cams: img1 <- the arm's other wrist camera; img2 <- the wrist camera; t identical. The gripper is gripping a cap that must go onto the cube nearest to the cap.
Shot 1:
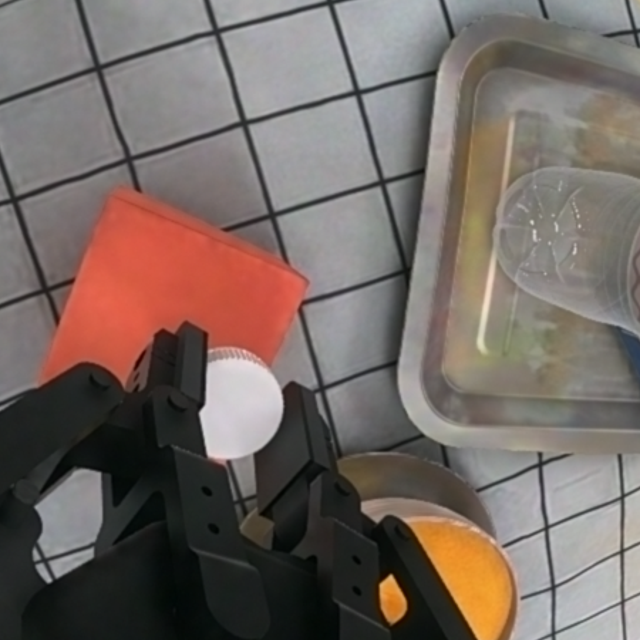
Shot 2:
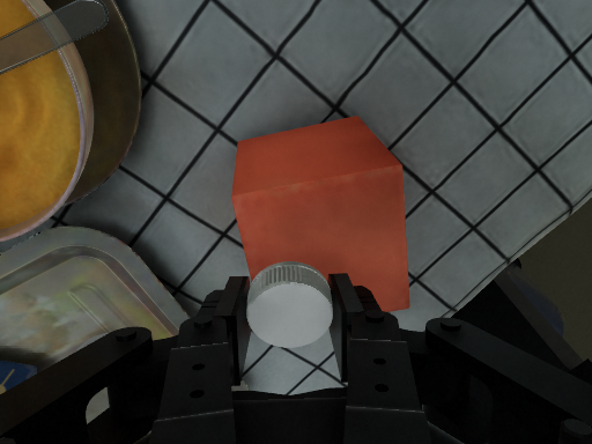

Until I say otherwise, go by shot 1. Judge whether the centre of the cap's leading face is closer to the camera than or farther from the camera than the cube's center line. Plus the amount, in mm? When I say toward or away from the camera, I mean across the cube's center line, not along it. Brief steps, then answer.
Shot 1: leading end at (223, 396), cube at (166, 342)
Shot 2: leading end at (289, 294), cube at (328, 257)
Let g be the gap along the axis, d the offset away from shot 1's camera, and s the offset to the right in shot 1
s ≈ 12.8 mm
In shot 1 it looks 16.6 mm out along the axis: 0.26 g + 0.96 d - 0.11 s = 16.6
In shot 2 it looks 9.2 mm out along the axis: 0.56 g - 0.73 d + 0.4 s = 9.2
Solving: g = 23.5 mm, d = 12.4 mm
Final answer: 12.4 mm farther
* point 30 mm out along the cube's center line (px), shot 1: (169, 371)
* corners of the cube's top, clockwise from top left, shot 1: (109, 193), (312, 280), (219, 476), (26, 404)
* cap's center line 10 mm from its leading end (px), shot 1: (229, 408)
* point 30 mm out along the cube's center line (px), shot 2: (342, 303)
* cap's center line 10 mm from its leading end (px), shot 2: (290, 313)
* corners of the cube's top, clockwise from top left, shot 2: (229, 194), (406, 163), (410, 309), (264, 335)
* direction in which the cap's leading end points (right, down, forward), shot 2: [-0.03, -0.48, 0.88]
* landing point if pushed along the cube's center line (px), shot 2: (285, 259)
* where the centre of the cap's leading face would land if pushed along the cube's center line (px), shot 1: (215, 371)
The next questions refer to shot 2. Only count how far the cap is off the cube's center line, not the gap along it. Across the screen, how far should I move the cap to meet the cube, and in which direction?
17.6 mm to the right
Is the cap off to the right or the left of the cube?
It's off to the left.
